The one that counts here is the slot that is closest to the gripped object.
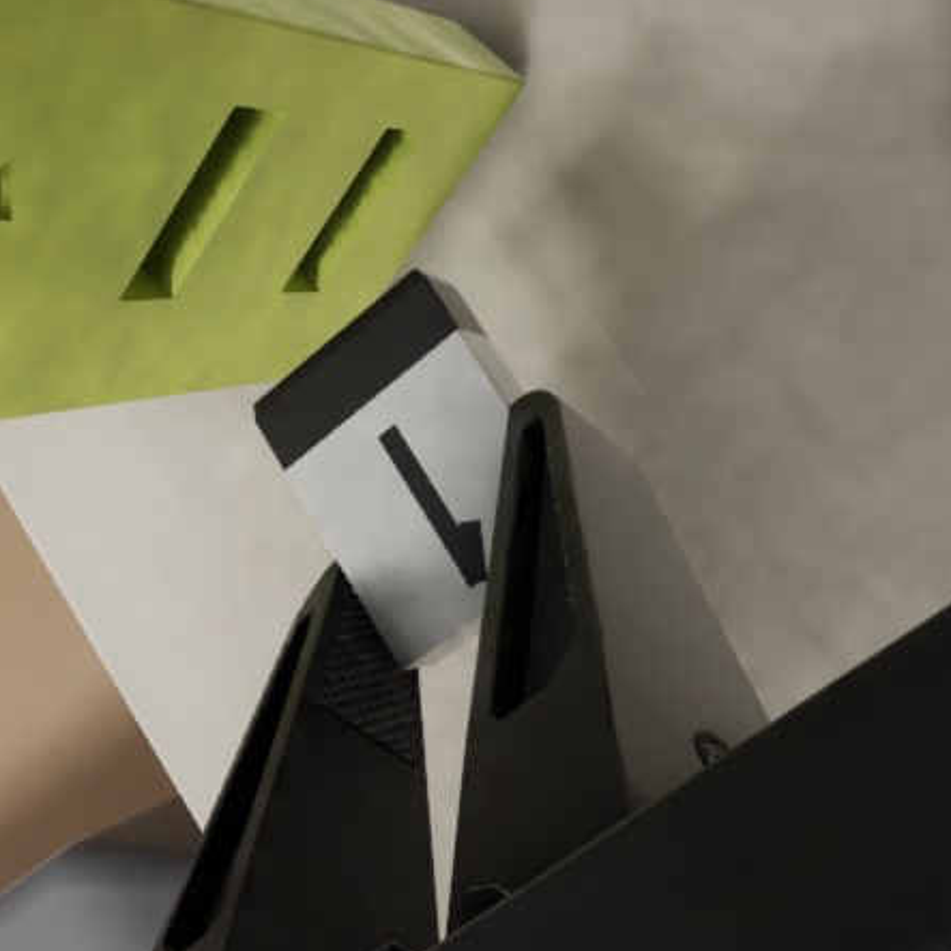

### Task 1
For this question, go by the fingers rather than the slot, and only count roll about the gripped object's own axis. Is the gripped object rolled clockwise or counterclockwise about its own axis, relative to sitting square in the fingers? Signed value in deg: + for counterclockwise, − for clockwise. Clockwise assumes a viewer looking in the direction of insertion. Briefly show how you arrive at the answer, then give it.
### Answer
Across its leading end, its midline runs from x=265, y=408 to x=431, y=269
Square in the fingers, that would run from x=273, y=409 to x=424, y=267
So it's rolled about 7° clockwise
=> -7
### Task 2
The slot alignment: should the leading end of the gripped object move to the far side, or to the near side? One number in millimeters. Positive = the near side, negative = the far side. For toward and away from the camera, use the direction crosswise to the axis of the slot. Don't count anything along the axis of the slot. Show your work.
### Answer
Leading end at x=346, y=340, slot at x=202, y=207
Gap along the axis ≈ 25.9 mm
Pushed straight in, it lands at x=196, y=195
Its miss has a component of 12.9 px to the near side
Scale that way ≈ 4.35 px/mm
Offset = 12.9 / 4.35 = 3.0 mm
=> -3.0
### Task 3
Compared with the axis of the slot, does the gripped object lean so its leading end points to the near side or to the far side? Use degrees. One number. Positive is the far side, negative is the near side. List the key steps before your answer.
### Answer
If it were straight, the gripped object would be seen about 68° from end-on
It's seen about 67° from end-on
Its back end leans 68 - 67 = 1° to the near side, so its leading end points to the far side
=> 1
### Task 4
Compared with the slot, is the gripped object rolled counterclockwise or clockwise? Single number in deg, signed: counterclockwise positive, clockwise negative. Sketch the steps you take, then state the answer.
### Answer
Across its leading end, its midline runs from x=265, y=408 to x=431, y=269
Matched to the slot, that would run from x=275, y=409 to x=422, y=266
So it's rolled about 9° clockwise
=> -9
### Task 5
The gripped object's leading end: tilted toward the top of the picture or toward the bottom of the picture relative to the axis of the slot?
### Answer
Up
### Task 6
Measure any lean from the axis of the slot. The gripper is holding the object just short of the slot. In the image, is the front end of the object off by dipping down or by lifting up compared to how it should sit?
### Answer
up
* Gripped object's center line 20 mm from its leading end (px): x=436, y=486
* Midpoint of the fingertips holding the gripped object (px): x=459, y=509
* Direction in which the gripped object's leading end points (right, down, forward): [-0.52, -0.82, 0.26]
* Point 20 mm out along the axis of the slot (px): x=315, y=317
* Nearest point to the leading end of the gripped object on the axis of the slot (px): x=349, y=350
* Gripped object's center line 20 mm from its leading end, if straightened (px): x=470, y=460
